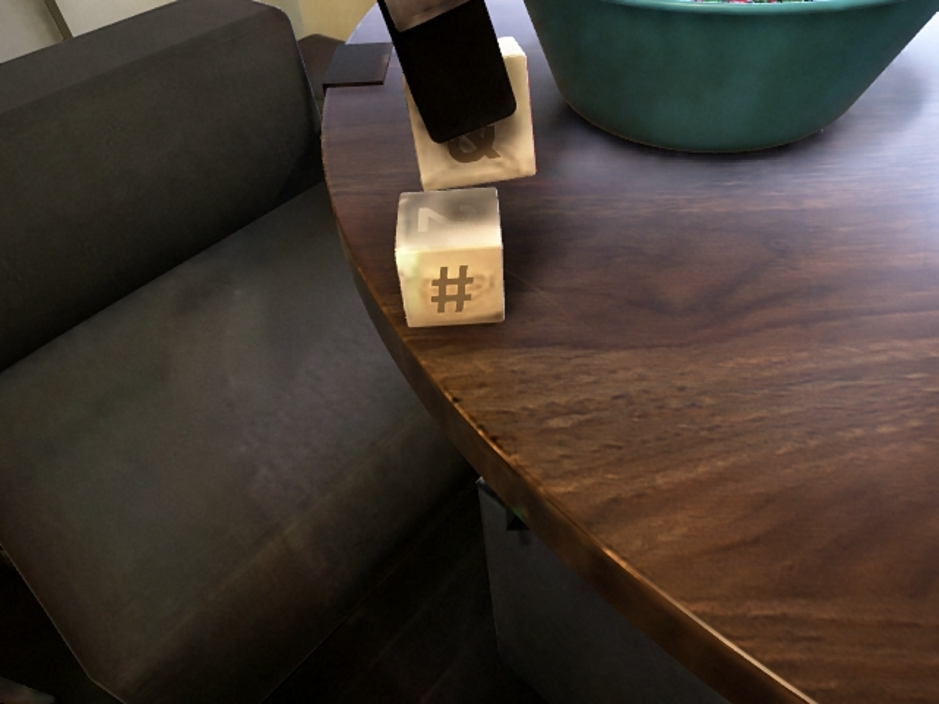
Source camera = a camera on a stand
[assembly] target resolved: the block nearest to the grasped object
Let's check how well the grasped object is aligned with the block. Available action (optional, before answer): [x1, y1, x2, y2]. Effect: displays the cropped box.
[350, 40, 660, 350]
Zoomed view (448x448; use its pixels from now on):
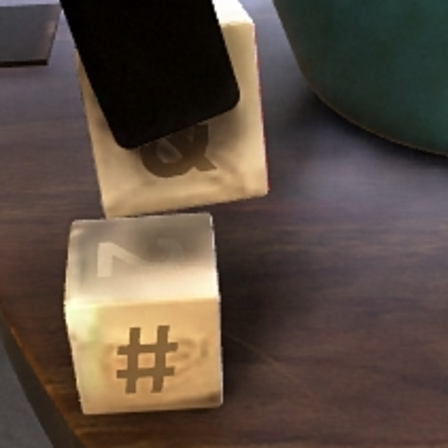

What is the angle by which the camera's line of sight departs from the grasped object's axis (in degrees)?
72 deg

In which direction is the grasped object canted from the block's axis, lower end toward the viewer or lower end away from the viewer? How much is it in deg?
toward, 13 deg

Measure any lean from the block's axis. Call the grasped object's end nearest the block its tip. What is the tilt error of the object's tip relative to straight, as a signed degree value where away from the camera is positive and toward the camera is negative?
-13°

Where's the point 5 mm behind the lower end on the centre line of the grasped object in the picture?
(178, 158)

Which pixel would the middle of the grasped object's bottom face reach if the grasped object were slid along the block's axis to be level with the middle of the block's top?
(185, 242)

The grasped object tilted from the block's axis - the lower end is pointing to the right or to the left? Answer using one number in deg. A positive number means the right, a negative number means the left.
+4

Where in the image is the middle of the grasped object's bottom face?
(181, 184)

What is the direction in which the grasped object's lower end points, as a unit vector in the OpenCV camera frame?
[0.14, 0.83, 0.54]

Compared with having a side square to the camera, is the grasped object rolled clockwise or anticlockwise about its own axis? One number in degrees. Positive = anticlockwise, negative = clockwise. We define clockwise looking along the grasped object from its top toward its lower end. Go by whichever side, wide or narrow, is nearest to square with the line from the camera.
+1

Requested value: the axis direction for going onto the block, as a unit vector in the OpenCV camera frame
[0.06, 0.69, 0.72]

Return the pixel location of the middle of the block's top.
(140, 255)

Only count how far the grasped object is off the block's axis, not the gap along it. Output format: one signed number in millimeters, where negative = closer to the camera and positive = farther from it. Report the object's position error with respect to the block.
3.2

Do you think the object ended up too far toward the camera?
No

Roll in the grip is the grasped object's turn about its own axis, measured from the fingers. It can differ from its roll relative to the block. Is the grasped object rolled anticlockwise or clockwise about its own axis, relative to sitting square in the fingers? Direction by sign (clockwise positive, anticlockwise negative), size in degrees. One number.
+1

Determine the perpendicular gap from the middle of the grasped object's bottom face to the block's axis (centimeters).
0.96 cm
